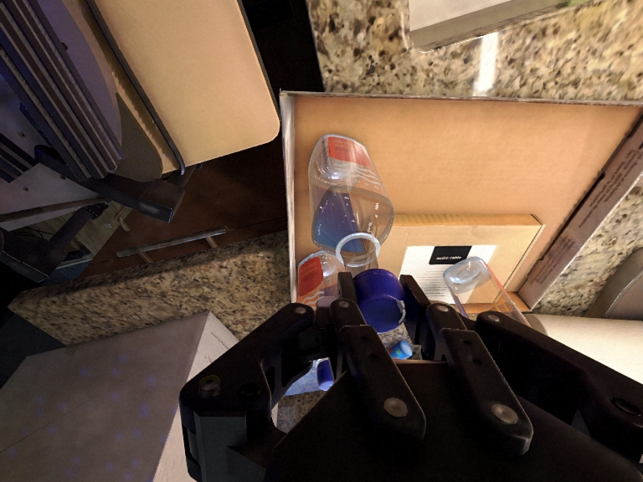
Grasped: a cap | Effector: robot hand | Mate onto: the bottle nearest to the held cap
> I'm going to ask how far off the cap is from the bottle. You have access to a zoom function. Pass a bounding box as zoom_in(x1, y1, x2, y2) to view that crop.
zoom_in(320, 160, 520, 360)
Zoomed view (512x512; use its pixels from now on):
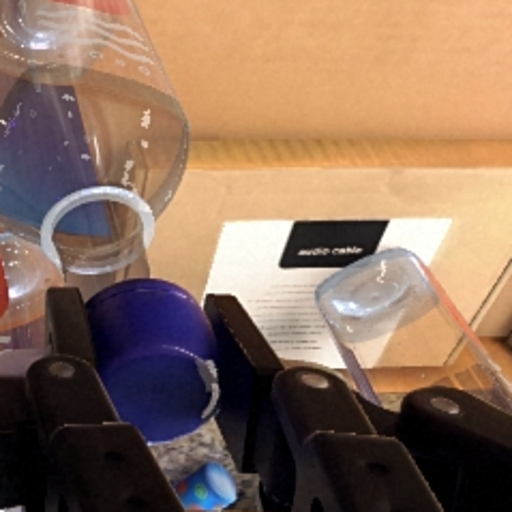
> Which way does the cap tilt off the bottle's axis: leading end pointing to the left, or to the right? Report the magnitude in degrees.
Right, 1°
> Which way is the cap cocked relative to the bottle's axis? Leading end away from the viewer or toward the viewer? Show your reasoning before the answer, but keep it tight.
Leading end at (138, 328)
20 mm back along its center line: (153, 394)
If it were straight, that would be at (157, 403)
The difference has a component of 9.0 px toward the viewer
At about 2.9 px/mm, that's 9.0 / 2.9 = 3.1 mm
Its tail end leans asin(3.1 / 20) = 9° that way, so its leading end points away from the viewer
Answer: Away
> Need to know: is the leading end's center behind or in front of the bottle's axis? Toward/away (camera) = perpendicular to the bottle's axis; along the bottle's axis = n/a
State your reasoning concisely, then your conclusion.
Leading end at (138, 328), bottle at (107, 278)
Gap along the axis ≈ 31.8 mm
Pushed straight on, it lands at (113, 233)
Its miss has a component of 42.1 px toward the viewer
Scale that way ≈ 2.7 px/mm
Offset = 42.1 / 2.7 = 15.6 mm
Answer: In front
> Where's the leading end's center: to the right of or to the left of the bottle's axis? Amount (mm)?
Right, 4.3 mm
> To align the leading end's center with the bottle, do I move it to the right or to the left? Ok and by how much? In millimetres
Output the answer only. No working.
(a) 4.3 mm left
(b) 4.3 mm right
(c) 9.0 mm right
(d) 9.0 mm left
a
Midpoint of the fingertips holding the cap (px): (137, 326)
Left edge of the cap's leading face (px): (73, 341)
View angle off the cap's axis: 42°
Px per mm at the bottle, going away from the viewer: 2.6
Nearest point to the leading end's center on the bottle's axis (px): (130, 373)
